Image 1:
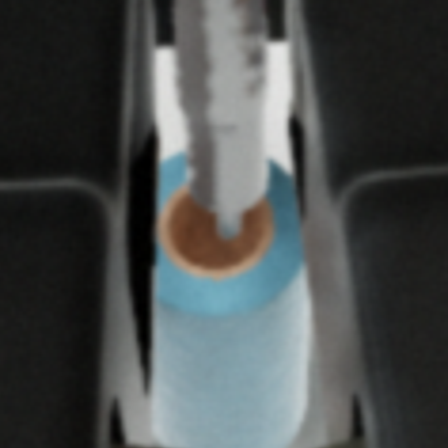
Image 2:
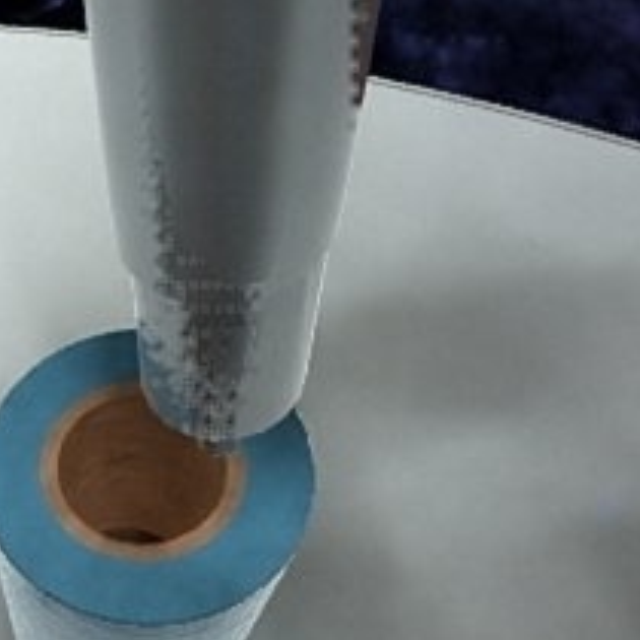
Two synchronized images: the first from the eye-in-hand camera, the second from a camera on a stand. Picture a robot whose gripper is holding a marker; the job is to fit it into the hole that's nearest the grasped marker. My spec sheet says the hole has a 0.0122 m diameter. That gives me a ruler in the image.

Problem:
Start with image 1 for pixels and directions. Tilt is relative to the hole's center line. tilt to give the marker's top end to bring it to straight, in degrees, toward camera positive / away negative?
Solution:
+6°
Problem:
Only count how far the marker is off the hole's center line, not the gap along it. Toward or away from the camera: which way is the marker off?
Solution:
Toward the camera
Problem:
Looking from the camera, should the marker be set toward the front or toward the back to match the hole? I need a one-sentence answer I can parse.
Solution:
It should be set toward the back.
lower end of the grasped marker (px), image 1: (229, 234)
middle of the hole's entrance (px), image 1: (216, 225)
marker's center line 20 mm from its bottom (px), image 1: (224, 128)
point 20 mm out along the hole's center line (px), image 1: (211, 136)
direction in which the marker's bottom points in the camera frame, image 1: [0.00, 0.76, 0.65]
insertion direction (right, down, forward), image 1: [0.00, 0.69, 0.72]
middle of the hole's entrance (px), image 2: (140, 467)
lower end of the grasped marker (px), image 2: (217, 445)
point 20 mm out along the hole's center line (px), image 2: (155, 342)
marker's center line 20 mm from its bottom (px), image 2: (222, 287)
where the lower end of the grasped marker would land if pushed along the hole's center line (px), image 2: (209, 475)
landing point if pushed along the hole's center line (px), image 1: (230, 258)
